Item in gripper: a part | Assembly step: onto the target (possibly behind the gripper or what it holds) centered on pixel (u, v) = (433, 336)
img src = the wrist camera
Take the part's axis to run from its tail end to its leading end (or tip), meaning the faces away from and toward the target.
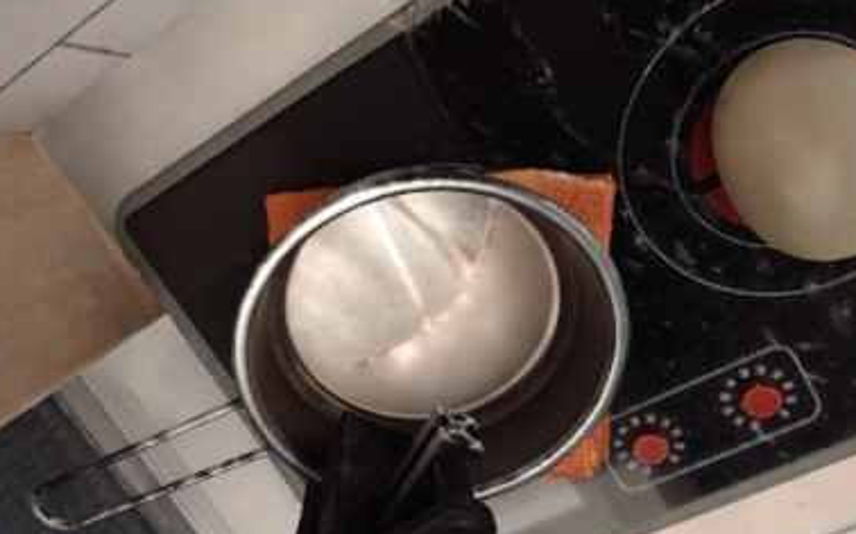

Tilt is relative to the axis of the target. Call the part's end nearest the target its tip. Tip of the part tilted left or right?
Left

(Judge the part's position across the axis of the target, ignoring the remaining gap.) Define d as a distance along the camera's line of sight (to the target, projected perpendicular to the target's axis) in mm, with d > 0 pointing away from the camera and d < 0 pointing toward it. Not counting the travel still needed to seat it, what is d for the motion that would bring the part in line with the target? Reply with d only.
14

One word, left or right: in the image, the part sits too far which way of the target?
left

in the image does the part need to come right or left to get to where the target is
right

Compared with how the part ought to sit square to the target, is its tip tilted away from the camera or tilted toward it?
Toward it
